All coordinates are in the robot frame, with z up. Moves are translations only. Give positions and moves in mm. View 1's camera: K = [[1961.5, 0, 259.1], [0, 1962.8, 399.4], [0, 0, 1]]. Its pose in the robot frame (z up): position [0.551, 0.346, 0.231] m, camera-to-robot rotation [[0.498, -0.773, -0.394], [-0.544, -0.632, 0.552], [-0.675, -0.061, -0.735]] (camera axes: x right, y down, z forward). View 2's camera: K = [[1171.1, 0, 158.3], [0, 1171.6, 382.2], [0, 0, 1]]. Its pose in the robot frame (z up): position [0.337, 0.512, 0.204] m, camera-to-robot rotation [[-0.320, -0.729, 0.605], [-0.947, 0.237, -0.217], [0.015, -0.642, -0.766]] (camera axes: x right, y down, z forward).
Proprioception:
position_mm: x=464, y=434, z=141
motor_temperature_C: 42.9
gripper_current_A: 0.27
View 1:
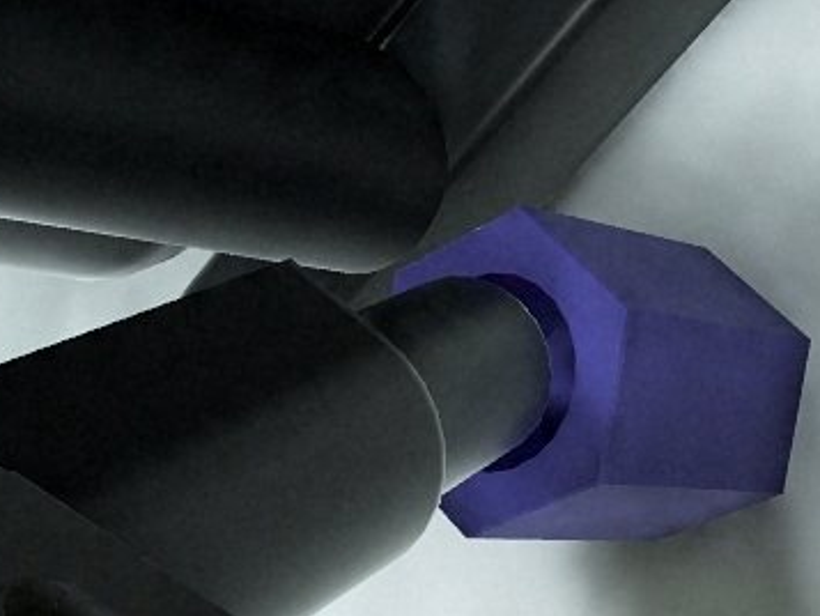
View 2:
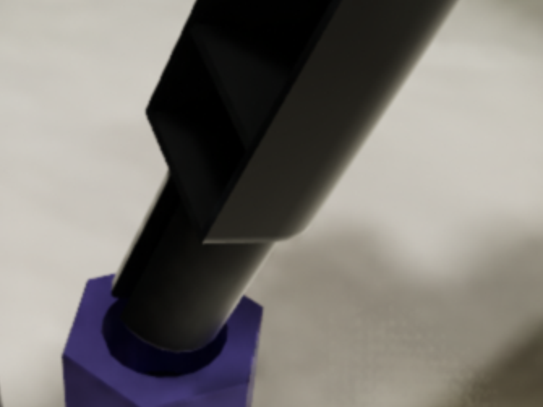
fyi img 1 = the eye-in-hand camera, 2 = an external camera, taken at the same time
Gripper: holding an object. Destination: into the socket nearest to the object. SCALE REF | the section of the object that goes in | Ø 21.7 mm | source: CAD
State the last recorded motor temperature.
42.9 C
